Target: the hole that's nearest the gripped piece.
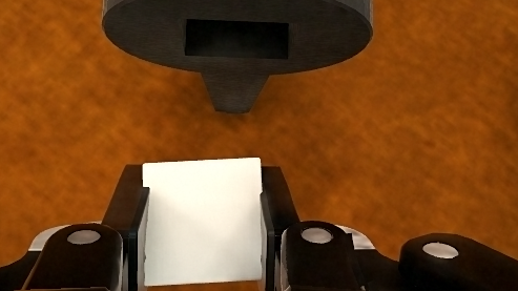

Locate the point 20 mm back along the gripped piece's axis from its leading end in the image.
[209, 258]

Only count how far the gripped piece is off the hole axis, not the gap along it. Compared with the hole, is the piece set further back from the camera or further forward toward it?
Further back

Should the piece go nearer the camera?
Yes

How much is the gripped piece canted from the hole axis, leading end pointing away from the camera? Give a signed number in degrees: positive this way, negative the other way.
0

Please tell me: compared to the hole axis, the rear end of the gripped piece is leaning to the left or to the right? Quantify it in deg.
Right, 4 degrees

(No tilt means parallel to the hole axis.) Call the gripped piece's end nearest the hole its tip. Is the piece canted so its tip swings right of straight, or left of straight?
Left

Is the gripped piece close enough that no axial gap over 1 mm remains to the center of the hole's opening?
No

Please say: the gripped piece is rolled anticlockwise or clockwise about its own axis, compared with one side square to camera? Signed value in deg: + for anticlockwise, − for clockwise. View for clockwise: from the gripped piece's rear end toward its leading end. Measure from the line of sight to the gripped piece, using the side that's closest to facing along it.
4

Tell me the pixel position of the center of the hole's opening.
[238, 41]

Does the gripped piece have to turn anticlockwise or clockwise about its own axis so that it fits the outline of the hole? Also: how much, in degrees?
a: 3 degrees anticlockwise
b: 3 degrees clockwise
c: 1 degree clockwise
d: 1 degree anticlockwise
b

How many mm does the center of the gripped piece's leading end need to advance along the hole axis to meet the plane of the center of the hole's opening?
27.0 mm

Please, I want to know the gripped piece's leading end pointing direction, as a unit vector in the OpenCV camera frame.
[-0.05, -0.98, 0.22]

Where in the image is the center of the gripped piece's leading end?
[206, 166]

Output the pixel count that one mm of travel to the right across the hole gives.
4.5

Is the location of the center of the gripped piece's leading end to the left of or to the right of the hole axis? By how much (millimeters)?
Left, 6.2 mm

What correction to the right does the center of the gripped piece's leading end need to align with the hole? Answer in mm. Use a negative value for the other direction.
6.2

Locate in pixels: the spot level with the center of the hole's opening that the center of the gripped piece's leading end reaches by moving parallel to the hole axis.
[210, 52]

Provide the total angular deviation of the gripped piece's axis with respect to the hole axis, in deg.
4 degrees

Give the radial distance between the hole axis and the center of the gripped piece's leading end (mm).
10.8 mm
